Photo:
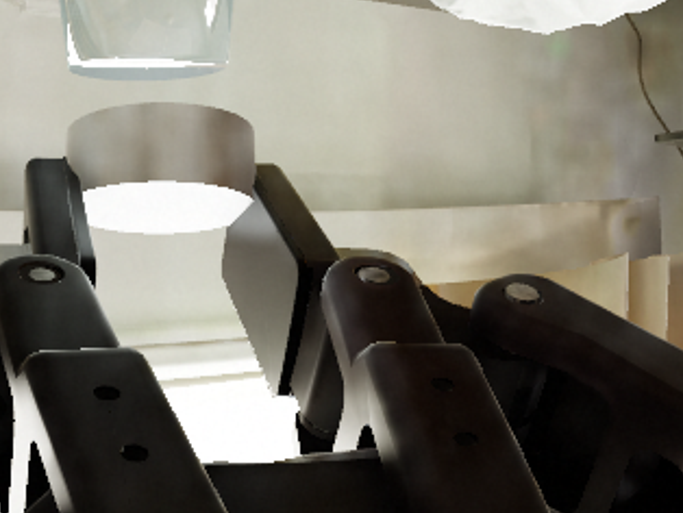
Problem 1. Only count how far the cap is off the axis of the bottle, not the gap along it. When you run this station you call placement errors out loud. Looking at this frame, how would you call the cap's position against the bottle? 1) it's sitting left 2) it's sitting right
2

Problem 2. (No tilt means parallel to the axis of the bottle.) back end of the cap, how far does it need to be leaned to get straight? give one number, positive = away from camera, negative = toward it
+13°

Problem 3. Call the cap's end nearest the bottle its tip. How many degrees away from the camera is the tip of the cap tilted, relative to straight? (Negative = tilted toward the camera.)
13°

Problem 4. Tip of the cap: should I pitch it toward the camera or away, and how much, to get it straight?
Toward, 13°

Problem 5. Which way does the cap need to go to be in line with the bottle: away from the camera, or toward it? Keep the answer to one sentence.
It needs to go toward the camera.

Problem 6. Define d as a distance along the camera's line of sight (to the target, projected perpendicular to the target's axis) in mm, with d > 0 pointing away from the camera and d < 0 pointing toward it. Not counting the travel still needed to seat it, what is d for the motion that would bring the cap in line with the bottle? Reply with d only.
-3.9
